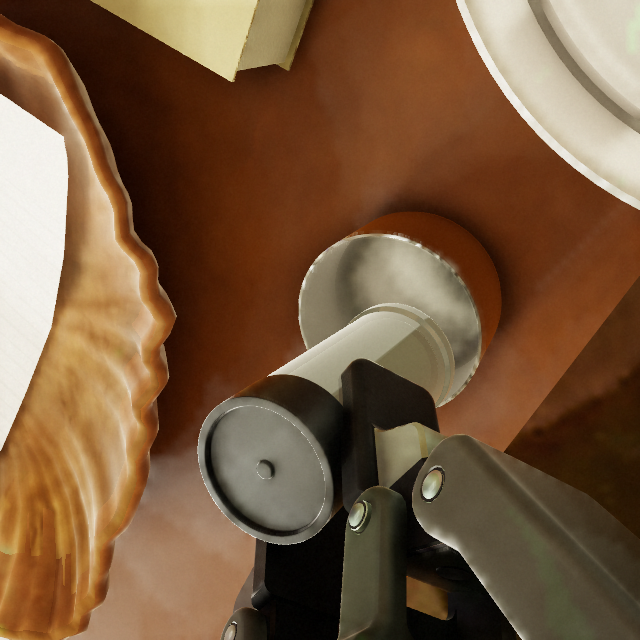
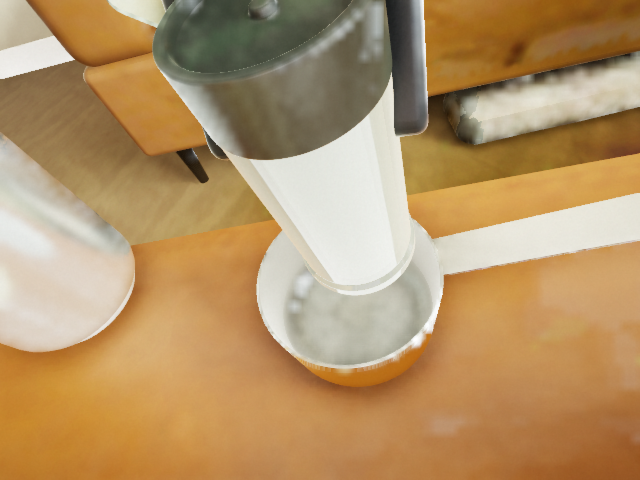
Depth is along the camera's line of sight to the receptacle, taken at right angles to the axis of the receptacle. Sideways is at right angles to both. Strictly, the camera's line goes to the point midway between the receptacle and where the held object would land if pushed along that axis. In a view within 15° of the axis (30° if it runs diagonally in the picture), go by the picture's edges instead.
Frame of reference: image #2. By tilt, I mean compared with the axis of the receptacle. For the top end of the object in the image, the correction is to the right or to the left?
right
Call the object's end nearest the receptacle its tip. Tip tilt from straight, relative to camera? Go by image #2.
4° away from the camera.
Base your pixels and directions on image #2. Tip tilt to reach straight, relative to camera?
4° toward the camera.
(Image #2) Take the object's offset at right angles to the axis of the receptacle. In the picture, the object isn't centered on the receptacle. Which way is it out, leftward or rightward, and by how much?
Rightward, 6 mm
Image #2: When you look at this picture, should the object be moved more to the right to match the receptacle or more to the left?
left
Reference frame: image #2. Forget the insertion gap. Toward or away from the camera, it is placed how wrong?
Too far away from the camera
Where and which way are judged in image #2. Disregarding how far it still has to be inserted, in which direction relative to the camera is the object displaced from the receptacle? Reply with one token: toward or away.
away
